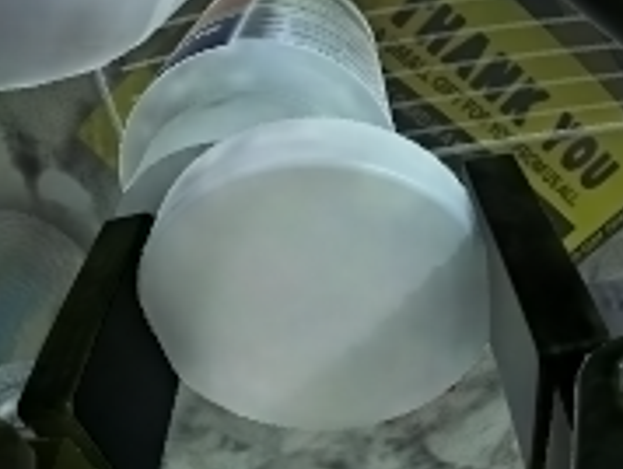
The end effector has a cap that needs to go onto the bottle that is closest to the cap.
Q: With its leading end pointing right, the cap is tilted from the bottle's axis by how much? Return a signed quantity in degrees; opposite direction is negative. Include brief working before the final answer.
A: Leading end at [318, 269]
10 mm back along its center line: [316, 318]
If it were straight, that would be at [317, 318]
The difference has a component of 0.9 px left
At about 7.87 px/mm, that's 0.9 / 7.87 = 0.1 mm
Its rear end leans asin(0.1 / 10) = 1° that way, so its leading end points right
=> 1
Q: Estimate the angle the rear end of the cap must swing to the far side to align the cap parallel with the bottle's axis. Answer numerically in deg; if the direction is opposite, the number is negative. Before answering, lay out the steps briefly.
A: If it were straight, the cap would be seen about 38° from end-on
It's seen about 39° from end-on
Its rear end leans 39 - 38 = 1° to the far side, so its leading end points to the near side
=> -1
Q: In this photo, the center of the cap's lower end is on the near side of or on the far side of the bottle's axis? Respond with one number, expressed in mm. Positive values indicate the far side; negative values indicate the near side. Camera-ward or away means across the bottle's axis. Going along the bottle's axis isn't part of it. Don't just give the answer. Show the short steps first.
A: Leading end at [318, 269], bottle at [241, 264]
Gap along the axis ≈ 4.5 mm
Pushed straight on, it lands at [318, 250]
Its miss has a component of 22.2 px to the near side
Scale that way ≈ 5.4 px/mm
Offset = 22.2 / 5.4 = 4.1 mm
=> -4.1
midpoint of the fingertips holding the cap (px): [315, 234]
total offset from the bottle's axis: 11.8 mm
